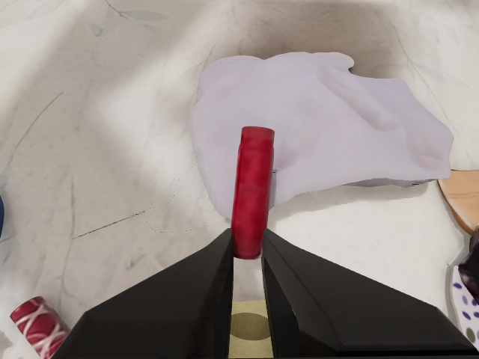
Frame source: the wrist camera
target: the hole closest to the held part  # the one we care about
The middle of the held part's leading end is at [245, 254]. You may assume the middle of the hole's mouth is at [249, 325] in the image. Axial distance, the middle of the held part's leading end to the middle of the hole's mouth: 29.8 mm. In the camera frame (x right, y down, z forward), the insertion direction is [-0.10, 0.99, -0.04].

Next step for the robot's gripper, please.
Swing the held part's rear end 3° farther from the camera, pivoting on its leading end. Shift the held part 4.9 mm right. Then slide it straight in.
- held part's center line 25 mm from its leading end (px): [251, 200]
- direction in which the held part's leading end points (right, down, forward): [-0.10, 1.00, 0.02]
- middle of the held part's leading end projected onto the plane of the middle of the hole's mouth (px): [239, 321]
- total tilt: 3°
